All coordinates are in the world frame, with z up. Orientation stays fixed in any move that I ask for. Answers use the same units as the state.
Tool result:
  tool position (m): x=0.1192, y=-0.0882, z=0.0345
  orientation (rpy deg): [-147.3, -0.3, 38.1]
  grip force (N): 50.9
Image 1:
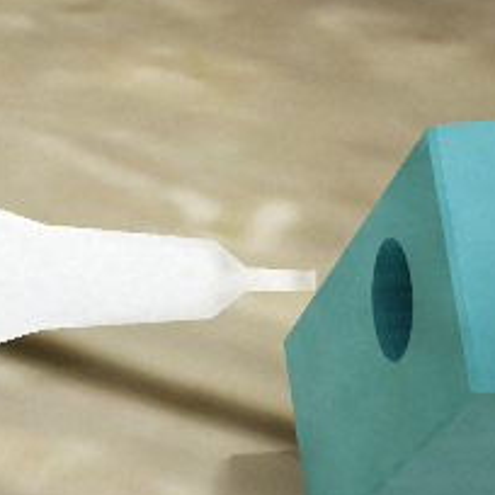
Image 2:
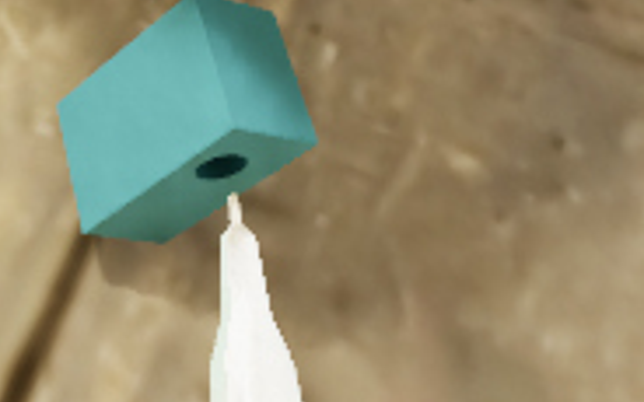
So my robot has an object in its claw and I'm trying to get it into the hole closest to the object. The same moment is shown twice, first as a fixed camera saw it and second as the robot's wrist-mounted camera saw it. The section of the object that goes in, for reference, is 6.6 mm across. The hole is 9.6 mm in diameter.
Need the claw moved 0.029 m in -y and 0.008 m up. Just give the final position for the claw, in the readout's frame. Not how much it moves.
x=0.1192, y=-0.1172, z=0.0425
